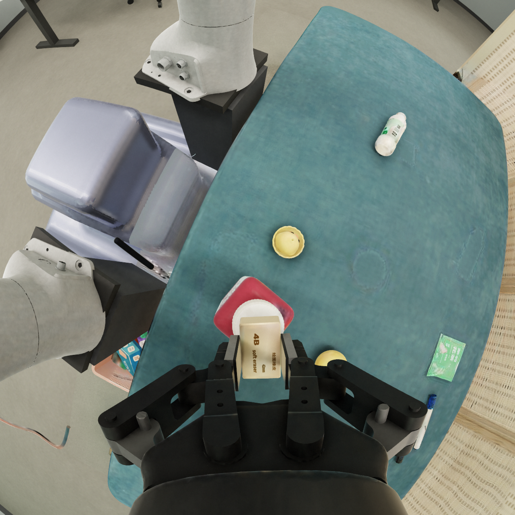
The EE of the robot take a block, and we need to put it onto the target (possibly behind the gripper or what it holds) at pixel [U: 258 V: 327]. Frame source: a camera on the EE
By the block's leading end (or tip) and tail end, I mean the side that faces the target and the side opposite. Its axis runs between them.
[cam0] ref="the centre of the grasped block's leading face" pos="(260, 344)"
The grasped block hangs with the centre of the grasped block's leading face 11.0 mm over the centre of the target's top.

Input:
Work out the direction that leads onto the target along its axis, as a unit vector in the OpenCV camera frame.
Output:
[-0.09, 0.07, 0.99]
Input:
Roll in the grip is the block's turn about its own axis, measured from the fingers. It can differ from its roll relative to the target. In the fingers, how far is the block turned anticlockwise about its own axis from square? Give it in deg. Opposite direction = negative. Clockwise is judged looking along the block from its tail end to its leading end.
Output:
0.1
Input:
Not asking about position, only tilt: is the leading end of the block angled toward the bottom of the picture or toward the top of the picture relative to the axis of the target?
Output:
up
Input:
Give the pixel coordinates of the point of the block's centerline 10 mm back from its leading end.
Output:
(260, 351)
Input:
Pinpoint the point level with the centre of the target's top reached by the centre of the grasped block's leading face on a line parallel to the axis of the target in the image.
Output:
(258, 340)
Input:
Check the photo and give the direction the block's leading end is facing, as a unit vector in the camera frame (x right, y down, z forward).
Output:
[0.00, -0.12, 0.99]
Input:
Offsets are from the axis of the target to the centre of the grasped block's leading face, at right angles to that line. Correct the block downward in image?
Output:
No
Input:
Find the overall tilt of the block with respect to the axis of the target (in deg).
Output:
12.2
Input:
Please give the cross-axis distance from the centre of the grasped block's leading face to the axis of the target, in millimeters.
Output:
10
